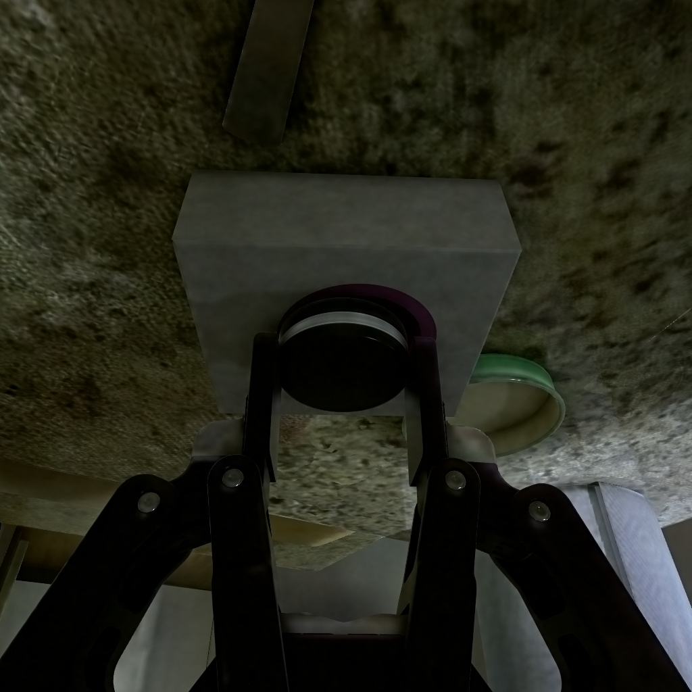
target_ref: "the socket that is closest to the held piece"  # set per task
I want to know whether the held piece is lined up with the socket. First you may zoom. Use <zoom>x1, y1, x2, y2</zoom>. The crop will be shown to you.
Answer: <zoom>210, 210, 470, 470</zoom>
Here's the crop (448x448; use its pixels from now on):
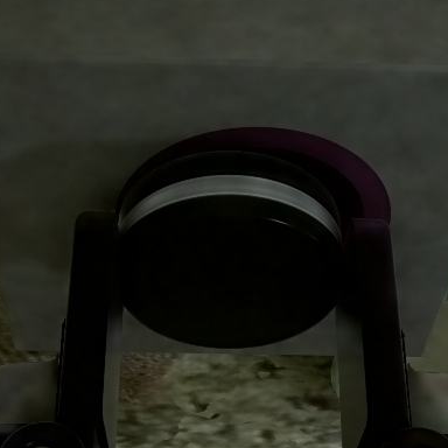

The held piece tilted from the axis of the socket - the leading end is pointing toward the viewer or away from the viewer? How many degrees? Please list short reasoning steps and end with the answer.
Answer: If it were straight, the held piece would be seen about 51° from end-on
It's seen about 50° from end-on
Its tail end leans 51 - 50 = 1° toward the viewer, so its leading end points away from the viewer
Answer: away, 1 deg

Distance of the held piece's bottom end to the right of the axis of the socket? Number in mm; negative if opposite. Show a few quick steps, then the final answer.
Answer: Leading end at [229, 226], socket at [252, 225]
Gap along the axis ≈ 2.4 mm
Pushed straight in, it lands at [229, 216]
Its miss has a component of 23.3 px to the left
Scale that way ≈ 5.42 px/mm
Offset = 23.3 / 5.42 = 4.3 mm
Answer: -4.3

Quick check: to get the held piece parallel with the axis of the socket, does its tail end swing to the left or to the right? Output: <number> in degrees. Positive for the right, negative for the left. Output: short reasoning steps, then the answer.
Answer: Leading end at [229, 226]
10 mm back along its center line: [229, 270]
If it were straight, that would be at [229, 270]
The difference has a component of 0.6 px to the left
At about 5.73 px/mm, that's 0.6 / 5.73 = 0.1 mm
Its tail end leans asin(0.1 / 10) = 1° that way, so its leading end points to the right
Answer: +1

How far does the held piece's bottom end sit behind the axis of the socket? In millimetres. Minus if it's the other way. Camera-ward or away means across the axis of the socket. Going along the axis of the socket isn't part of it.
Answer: -2.9
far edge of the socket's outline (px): [252, 290]
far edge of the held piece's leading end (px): [231, 290]
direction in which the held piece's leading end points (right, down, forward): [0.00, -0.77, 0.64]
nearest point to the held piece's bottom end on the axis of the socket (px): [253, 235]
